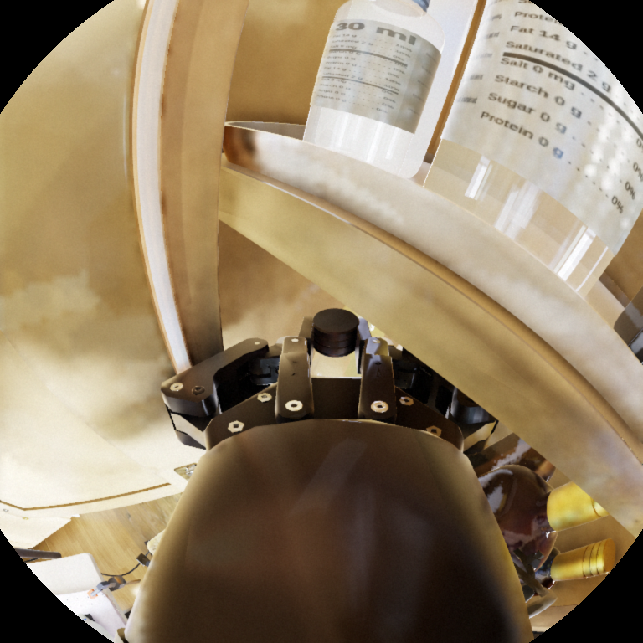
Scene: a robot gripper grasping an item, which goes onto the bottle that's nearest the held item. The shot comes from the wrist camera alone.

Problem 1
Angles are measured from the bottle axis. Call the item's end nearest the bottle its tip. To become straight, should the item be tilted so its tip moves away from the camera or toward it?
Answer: It should be tilted so its tip moves away from the camera.
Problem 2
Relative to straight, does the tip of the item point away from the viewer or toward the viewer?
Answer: toward
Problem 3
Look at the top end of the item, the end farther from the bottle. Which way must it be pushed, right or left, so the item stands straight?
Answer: Right
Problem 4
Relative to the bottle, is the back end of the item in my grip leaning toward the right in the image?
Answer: No
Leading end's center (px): (334, 342)
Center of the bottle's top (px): (332, 356)
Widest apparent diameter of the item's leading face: 45 px
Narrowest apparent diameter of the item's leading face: 27 px
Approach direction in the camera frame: [-0.22, 0.68, 0.70]
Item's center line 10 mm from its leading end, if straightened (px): (339, 333)
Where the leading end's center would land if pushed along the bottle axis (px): (329, 355)
